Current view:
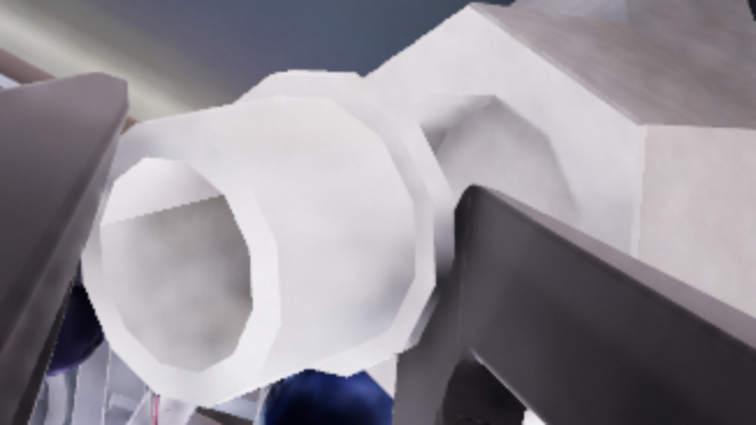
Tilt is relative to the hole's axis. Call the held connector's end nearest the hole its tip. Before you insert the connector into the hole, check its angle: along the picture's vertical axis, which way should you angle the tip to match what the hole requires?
Down
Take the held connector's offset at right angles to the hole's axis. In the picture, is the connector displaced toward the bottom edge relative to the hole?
No
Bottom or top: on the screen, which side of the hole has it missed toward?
top
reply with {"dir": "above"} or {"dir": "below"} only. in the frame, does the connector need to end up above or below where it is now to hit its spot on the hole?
{"dir": "below"}
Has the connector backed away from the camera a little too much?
No
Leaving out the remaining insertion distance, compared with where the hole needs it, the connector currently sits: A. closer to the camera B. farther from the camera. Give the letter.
A
